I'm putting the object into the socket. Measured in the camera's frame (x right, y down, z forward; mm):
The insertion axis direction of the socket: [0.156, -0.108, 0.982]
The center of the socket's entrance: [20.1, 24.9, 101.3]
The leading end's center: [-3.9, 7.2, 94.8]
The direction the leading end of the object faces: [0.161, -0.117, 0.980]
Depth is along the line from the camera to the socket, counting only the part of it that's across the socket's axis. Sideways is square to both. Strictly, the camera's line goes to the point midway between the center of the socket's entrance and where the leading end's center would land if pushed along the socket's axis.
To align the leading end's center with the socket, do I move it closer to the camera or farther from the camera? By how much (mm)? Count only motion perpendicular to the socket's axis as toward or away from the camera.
12 mm farther

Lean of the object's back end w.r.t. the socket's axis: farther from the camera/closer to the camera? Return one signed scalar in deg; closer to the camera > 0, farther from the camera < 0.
-0.6

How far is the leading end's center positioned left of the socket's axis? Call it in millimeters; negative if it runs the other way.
27
